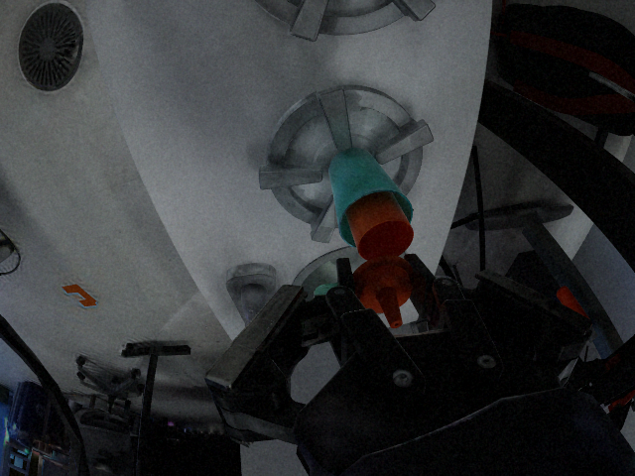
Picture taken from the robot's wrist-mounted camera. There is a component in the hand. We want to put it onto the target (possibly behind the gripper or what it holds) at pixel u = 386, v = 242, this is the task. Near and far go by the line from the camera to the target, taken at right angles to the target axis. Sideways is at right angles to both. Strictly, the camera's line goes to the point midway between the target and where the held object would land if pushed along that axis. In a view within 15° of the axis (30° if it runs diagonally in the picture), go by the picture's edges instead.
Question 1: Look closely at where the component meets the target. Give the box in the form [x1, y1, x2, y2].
[300, 180, 480, 360]
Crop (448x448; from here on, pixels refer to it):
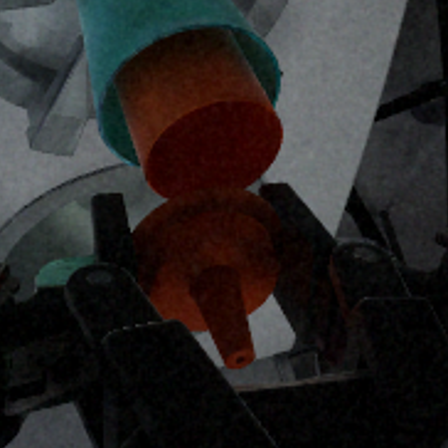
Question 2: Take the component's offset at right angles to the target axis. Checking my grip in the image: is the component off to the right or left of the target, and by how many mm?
Left, 10 mm
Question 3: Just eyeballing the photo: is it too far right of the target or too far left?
It's too far left.
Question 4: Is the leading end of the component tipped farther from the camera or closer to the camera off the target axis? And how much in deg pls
9 deg farther
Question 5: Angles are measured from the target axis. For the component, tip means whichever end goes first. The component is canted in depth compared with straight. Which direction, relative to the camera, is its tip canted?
Away from the camera
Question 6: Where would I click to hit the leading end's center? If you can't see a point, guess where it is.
(203, 251)
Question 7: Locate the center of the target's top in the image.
(215, 155)
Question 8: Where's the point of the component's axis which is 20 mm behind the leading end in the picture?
(227, 320)
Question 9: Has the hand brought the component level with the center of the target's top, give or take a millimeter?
no
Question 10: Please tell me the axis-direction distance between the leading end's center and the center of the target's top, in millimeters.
24
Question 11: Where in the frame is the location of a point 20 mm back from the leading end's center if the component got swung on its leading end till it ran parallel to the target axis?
(229, 329)
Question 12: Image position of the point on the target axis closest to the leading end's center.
(247, 235)
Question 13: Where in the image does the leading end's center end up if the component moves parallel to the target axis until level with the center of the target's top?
(174, 170)
